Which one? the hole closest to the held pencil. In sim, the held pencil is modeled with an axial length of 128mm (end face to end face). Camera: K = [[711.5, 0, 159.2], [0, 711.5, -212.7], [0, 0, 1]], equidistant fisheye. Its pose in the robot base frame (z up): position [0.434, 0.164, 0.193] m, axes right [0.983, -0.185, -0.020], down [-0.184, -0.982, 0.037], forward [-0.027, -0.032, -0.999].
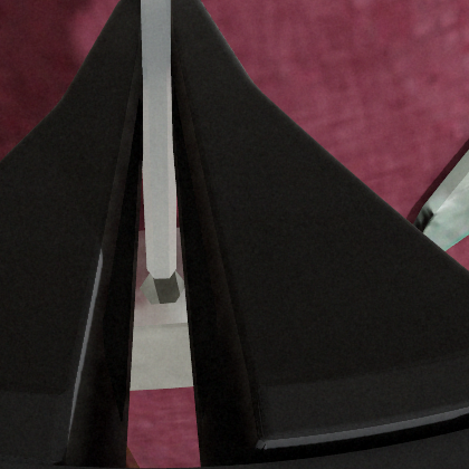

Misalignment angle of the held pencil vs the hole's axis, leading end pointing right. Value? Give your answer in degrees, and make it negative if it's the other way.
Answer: -6.7

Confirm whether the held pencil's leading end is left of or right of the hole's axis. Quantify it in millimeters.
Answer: Right, 0.6 mm

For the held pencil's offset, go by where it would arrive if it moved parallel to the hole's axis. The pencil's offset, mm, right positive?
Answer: 0.6 mm

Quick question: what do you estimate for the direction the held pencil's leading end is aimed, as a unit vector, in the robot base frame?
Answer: [-0.17, -0.96, -0.23]

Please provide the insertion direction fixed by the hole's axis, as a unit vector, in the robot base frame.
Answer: [-0.05, -0.97, -0.24]

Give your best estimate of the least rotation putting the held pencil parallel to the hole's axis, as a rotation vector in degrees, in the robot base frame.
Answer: [1, -2, 6]

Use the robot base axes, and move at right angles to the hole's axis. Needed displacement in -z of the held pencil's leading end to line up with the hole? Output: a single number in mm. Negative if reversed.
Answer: -0.5
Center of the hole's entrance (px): (163, 286)
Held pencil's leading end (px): (161, 268)
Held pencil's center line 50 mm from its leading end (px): (157, 98)
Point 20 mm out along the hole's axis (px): (150, 234)
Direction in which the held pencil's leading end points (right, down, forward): [0.02, 0.97, 0.26]
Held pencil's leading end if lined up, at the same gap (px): (159, 270)
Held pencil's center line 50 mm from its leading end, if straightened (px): (123, 102)
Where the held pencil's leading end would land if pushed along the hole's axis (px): (165, 284)
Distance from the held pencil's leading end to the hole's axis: 0.8 mm
